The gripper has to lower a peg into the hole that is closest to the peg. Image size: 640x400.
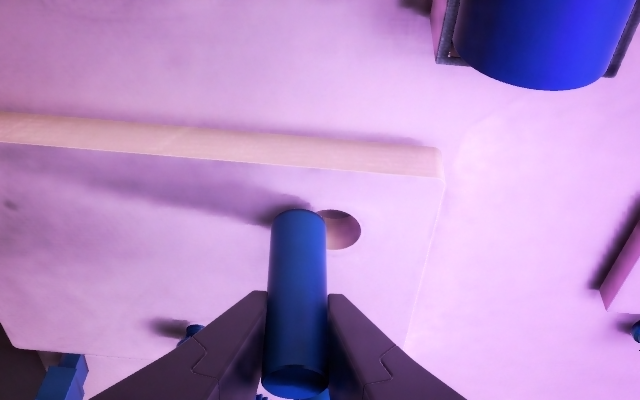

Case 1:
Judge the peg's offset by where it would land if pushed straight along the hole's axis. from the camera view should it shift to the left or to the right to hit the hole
to the right

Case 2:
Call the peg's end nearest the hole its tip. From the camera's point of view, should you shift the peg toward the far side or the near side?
The far side

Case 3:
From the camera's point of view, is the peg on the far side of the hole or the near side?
The near side

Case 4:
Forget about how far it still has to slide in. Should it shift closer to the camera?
No

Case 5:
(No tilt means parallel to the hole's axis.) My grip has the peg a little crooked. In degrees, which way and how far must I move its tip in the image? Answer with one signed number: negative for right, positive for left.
-5°

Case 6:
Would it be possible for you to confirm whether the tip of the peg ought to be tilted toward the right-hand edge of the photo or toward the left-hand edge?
It ought to be tilted toward the right-hand edge.
